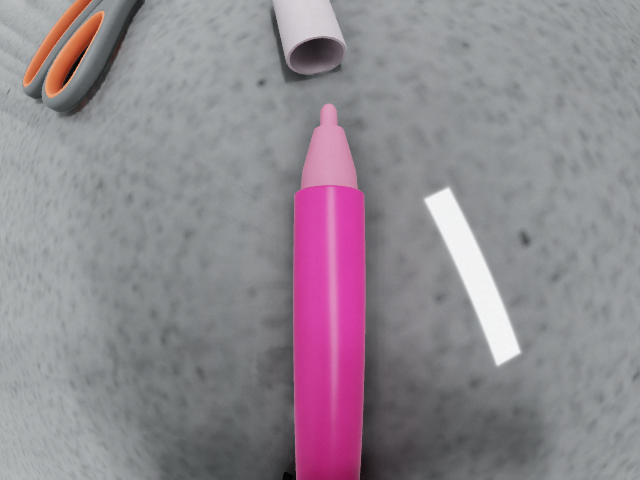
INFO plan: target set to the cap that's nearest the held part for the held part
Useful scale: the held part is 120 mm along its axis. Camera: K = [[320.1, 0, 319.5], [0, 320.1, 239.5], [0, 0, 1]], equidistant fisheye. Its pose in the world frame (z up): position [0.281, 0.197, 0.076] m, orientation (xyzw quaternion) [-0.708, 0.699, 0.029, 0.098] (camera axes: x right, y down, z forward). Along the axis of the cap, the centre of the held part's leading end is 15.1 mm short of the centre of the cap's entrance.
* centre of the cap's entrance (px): [316, 56]
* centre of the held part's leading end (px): [328, 106]
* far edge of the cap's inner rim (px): [321, 71]
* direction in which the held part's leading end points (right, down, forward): [0.00, -0.99, 0.11]
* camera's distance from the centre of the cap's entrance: 8.8 cm
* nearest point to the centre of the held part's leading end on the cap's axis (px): [329, 102]
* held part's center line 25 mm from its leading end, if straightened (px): [352, 202]
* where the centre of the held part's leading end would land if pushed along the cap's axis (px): [316, 61]
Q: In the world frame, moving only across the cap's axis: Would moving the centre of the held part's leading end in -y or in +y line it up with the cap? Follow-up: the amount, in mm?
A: 0.5 mm -y
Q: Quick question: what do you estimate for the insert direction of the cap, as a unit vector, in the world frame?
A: [0.97, 0.23, 0.00]
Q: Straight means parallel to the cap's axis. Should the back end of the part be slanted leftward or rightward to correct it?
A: It should be slanted rightward.
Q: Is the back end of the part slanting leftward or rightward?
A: It slants leftward.
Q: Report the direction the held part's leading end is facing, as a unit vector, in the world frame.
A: [1.00, 0.02, -0.01]
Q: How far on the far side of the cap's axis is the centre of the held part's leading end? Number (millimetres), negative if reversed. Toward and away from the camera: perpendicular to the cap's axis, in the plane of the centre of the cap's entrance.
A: 1.8
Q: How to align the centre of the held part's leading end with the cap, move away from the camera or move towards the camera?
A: towards
